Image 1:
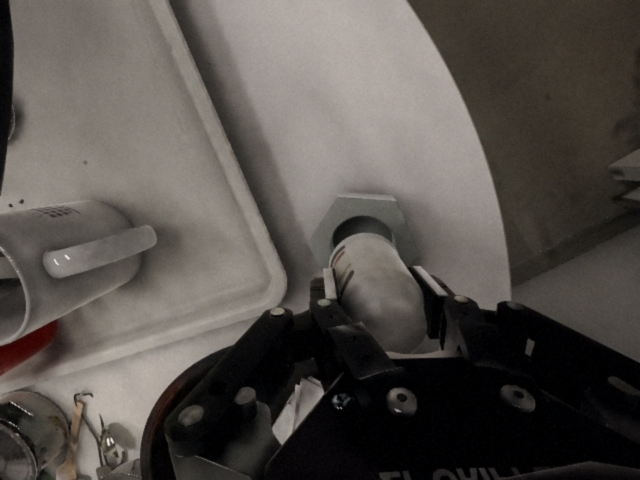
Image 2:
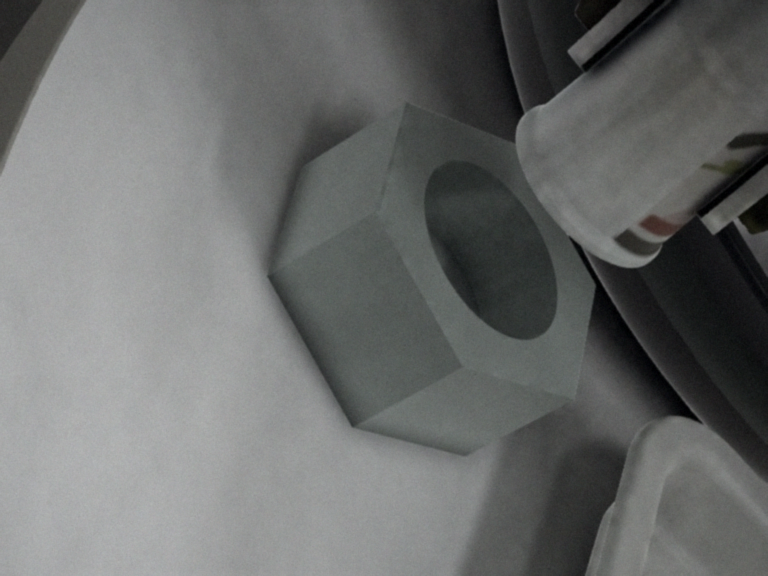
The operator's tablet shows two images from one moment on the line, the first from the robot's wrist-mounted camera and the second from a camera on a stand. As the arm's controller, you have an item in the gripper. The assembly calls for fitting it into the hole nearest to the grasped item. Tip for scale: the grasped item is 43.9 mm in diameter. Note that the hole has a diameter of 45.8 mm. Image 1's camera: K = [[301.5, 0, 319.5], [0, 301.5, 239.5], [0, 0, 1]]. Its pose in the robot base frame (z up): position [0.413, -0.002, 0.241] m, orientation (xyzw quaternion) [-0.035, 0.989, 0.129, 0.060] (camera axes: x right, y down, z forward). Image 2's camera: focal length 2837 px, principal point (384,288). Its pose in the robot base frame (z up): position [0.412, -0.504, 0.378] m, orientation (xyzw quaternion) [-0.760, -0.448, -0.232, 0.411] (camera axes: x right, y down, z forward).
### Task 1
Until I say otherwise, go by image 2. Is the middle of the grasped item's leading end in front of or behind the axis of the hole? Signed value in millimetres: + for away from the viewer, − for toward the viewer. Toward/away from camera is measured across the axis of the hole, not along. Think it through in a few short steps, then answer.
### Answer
Image 2: leading end at (584,190), hole at (492,249)
Image 1: leading end at (364,266), hole at (362,247)
Let g be the gap along the axis, d the offset away from image 2's camera, and s the offset downward in image 2
s ≈ -1.2 mm
In image 2 it looks 24.8 mm out along the axis: 0.85 g + 0.52 d = 24.8
In image 1 it looks 11.3 mm out along the axis: 0.28 g + 0.96 d - 0.09 s = 11.3
Solving: g = 26.8 mm, d = 3.8 mm
So: 3.8
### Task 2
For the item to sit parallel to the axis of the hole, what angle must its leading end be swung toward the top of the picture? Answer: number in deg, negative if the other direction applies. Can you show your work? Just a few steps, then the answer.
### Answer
Leading end at (584,190)
50 mm back along its center line: (742,58)
If it were straight, that would be at (758,90)
The difference has a component of 36.0 px toward the top of the picture
At about 4.58 px/mm, that's 36.0 / 4.58 = 7.9 mm
Its tail end leans asin(7.9 / 50) = 9° that way, so its leading end points toward the bottom of the picture
So: 9
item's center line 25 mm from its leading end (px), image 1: (371,283)
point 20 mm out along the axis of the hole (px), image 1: (362,256)
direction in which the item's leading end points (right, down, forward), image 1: [-0.03, -0.30, 0.95]
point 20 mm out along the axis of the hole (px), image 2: (557,212)
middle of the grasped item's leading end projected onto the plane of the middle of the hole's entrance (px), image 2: (497,240)
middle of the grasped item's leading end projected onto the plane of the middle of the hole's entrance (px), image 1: (363,253)
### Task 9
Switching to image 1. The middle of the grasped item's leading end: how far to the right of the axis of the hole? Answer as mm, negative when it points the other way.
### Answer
0.8
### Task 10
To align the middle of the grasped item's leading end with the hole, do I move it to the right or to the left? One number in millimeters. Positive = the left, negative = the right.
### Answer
0.8
